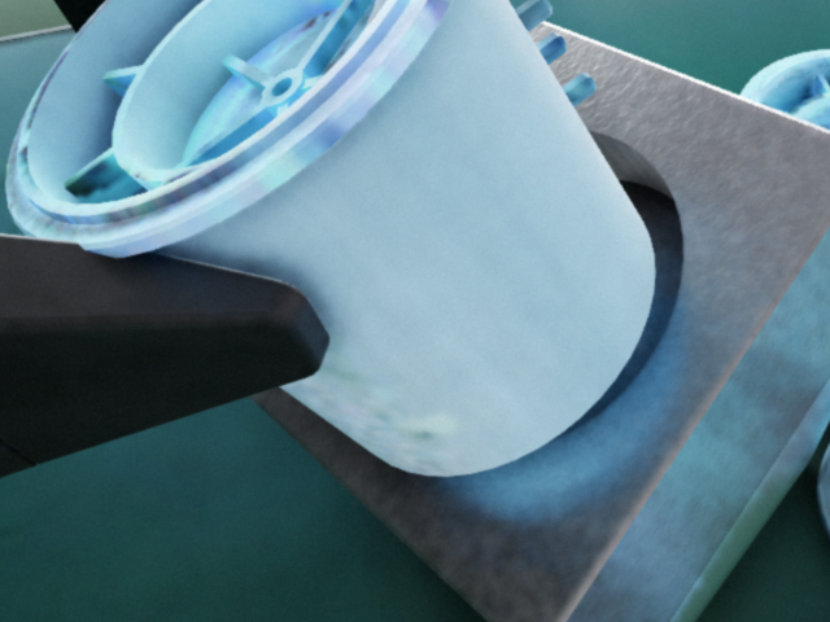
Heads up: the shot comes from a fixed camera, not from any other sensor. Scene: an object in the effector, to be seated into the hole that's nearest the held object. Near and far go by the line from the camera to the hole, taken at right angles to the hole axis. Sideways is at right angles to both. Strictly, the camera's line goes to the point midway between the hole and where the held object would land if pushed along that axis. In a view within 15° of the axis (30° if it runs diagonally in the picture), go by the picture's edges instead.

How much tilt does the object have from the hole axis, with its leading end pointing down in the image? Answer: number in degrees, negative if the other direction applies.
9
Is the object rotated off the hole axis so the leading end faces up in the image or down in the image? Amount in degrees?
9° down
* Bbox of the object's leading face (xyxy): [343, 177, 657, 477]
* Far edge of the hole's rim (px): (419, 209)
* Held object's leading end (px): (492, 314)
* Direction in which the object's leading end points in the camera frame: [0.39, 0.52, 0.76]
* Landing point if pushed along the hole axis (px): (513, 329)
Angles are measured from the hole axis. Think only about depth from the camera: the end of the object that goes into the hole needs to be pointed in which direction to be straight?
Away from the camera
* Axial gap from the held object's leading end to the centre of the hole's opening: 6.0 mm
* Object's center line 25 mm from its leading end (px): (391, 205)
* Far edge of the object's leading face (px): (403, 249)
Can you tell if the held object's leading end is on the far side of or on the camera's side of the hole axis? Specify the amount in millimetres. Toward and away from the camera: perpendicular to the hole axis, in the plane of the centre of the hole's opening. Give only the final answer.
4.8 mm to the camera's side
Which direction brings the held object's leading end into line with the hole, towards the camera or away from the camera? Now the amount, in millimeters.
4.8 mm away
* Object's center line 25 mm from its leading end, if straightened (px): (382, 237)
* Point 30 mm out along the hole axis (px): (397, 185)
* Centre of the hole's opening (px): (519, 281)
